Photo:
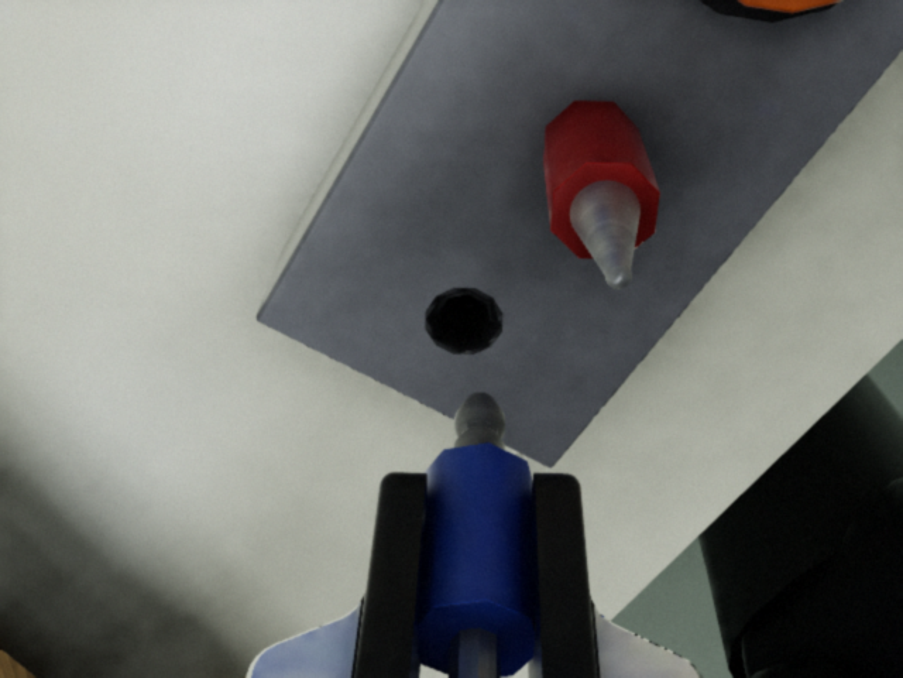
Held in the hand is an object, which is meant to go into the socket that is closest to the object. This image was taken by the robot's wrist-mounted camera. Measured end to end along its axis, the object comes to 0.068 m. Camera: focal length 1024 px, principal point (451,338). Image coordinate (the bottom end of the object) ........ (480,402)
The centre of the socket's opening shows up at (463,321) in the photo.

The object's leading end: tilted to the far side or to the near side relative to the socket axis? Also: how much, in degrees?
near side, 5.9 degrees
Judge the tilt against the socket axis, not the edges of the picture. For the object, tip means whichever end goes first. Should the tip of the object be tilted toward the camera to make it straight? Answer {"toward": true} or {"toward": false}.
{"toward": false}
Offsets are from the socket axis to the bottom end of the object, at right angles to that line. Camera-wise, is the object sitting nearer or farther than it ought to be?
nearer
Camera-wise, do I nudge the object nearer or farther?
farther
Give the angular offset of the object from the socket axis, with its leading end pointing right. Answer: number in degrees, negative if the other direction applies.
0.0
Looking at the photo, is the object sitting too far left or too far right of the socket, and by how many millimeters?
Too far right, 3.4 mm
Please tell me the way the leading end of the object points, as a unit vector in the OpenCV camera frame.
[0.04, -0.61, 0.79]
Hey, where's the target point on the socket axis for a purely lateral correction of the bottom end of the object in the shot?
(458,430)
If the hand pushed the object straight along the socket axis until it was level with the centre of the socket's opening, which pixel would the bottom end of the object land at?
(482,296)
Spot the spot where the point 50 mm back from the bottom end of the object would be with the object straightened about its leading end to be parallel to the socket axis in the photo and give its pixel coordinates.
(475,643)
